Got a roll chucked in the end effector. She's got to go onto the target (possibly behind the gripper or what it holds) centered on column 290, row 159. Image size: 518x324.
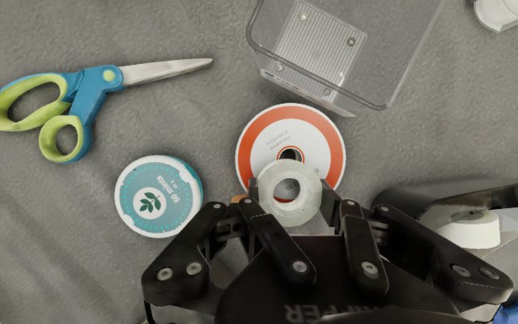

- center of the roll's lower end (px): [287, 187]
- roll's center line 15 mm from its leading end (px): [290, 192]
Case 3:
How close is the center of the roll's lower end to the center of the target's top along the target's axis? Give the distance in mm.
Unclear from nearly end-on: roughly 0 to 17 mm. A look from the side would settle it.
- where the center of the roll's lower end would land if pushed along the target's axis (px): [286, 186]
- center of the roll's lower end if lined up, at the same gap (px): [291, 160]
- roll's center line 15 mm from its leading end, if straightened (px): [290, 191]
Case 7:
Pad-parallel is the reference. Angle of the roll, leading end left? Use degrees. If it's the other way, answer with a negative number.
-0.6
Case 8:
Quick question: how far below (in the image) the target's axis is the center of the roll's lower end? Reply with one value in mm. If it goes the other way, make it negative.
+24
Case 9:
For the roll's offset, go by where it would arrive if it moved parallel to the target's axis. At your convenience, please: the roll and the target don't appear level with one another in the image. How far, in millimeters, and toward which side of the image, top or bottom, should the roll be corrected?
Toward the top, 24 mm
